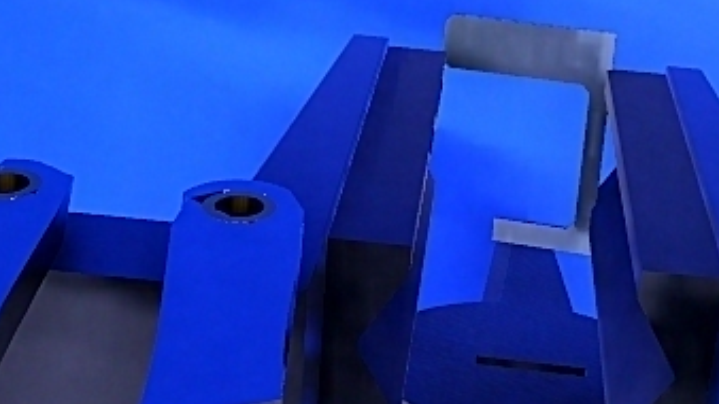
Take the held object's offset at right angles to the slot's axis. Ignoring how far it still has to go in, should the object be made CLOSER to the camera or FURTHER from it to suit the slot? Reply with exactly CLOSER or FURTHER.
CLOSER

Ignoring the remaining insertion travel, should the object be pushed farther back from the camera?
No.

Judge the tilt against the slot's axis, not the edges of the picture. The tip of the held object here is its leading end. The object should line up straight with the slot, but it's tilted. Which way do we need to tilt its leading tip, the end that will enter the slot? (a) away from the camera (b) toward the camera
a

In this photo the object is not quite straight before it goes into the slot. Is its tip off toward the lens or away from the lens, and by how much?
Toward the lens, 4°

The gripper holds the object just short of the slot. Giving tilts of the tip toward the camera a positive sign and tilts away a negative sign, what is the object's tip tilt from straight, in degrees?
+4°

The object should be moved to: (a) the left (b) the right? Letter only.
b
